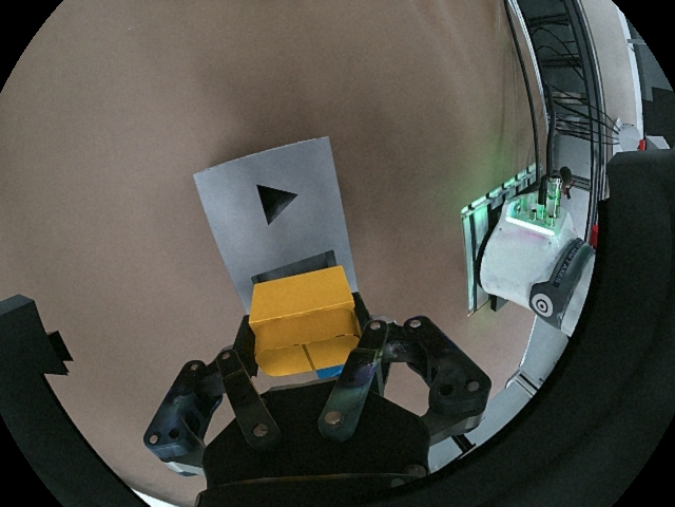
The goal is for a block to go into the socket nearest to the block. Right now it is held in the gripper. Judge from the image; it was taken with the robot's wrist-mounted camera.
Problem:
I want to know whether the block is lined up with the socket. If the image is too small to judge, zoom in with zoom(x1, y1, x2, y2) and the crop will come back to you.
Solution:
zoom(200, 220, 370, 390)
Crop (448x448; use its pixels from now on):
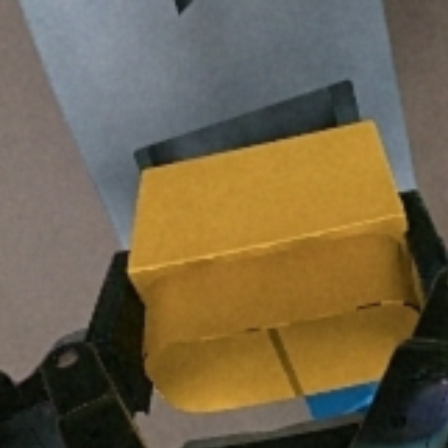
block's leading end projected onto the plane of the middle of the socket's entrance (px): (257, 163)
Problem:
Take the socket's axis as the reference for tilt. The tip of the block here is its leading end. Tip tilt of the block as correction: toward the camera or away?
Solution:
As correction, the tip should be tilted 6° away from the camera.
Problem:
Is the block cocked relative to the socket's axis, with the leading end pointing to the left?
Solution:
no
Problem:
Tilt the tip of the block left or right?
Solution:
Left
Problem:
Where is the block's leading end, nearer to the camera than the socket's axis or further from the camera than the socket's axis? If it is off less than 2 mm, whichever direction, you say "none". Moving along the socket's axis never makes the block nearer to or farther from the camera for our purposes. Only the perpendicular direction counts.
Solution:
none
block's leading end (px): (269, 190)
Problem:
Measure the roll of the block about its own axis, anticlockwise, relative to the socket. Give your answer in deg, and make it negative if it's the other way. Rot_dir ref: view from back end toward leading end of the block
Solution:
0
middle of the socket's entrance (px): (258, 164)
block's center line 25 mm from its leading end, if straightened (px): (292, 242)
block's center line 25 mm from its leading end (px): (275, 257)
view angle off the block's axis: 40°
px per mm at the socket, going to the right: 3.4
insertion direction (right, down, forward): [-0.34, -0.37, 0.87]
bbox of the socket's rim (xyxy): [131, 78, 372, 245]
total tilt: 13°
